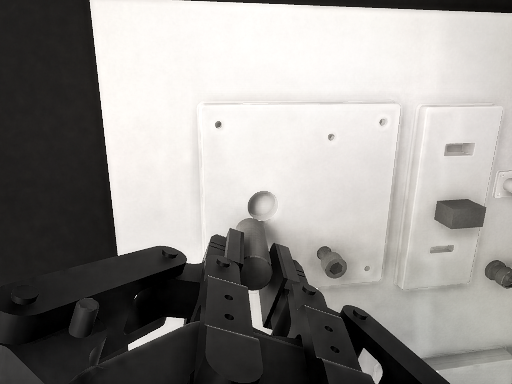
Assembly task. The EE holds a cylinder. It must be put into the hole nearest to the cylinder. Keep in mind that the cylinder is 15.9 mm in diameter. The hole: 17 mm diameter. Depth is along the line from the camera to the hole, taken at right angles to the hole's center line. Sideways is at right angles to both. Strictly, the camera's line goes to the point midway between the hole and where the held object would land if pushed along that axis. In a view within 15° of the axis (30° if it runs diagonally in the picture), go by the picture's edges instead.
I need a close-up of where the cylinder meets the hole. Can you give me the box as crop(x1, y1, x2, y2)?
crop(180, 150, 340, 310)
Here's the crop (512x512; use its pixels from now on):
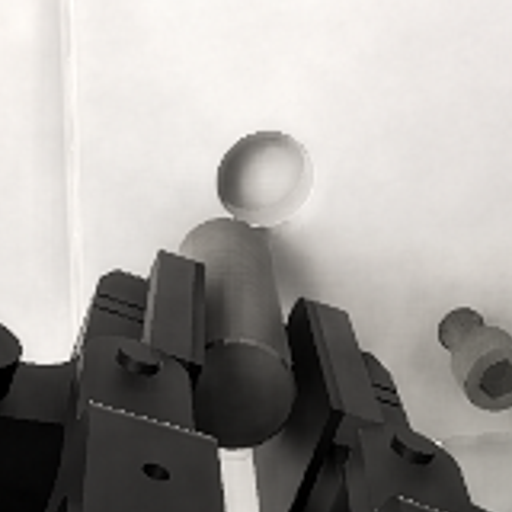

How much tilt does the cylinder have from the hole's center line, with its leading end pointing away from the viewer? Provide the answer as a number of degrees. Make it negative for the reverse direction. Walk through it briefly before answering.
Leading end at (224, 261)
30 mm back along its center line: (229, 335)
If it were straight, that would be at (259, 343)
The difference has a component of 19.8 px toward the viewer
At about 6.13 px/mm, that's 19.8 / 6.13 = 3.2 mm
Its rear end leans asin(3.2 / 30) = 6° that way, so its leading end points away from the viewer
Final answer: 6

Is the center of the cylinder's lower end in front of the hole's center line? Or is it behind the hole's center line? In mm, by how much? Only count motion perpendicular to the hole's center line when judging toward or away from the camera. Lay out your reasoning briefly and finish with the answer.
Leading end at (224, 261), hole at (265, 179)
Gap along the axis ≈ 9.6 mm
Pushed straight in, it lands at (214, 240)
Its miss has a component of 30.5 px away from the viewer
Scale that way ≈ 5.28 px/mm
Offset = 30.5 / 5.28 = 5.8 mm
Final answer: 5.8 mm behind

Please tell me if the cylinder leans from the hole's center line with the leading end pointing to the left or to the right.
right
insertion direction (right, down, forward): [-0.19, -0.30, 0.94]
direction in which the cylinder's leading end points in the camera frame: [-0.04, -0.25, 0.97]
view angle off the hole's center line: 23°
